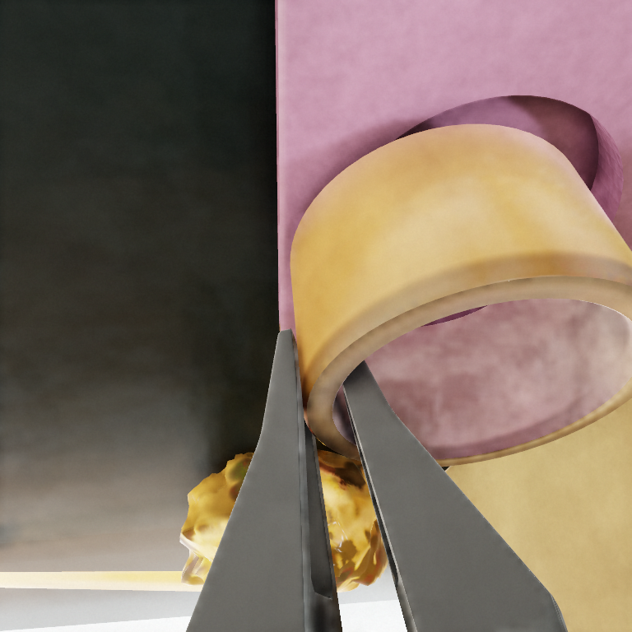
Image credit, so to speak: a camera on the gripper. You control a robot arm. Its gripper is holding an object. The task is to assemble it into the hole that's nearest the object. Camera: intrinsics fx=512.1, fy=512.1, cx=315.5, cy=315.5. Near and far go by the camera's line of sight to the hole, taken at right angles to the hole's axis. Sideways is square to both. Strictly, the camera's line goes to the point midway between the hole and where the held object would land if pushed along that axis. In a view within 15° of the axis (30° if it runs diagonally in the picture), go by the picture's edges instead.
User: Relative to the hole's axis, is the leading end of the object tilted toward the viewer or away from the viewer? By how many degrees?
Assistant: Toward, 3 deg

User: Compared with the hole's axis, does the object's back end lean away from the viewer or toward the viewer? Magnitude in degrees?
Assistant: Away, 3 deg

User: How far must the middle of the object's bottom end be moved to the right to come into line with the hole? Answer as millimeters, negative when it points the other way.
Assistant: 12.9

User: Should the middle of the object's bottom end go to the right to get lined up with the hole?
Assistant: Yes
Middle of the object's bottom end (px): (432,254)
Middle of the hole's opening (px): (473,234)
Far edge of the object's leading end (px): (465,327)
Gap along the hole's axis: 7.3 mm
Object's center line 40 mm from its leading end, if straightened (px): (471,364)
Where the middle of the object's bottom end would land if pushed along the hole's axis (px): (427,237)
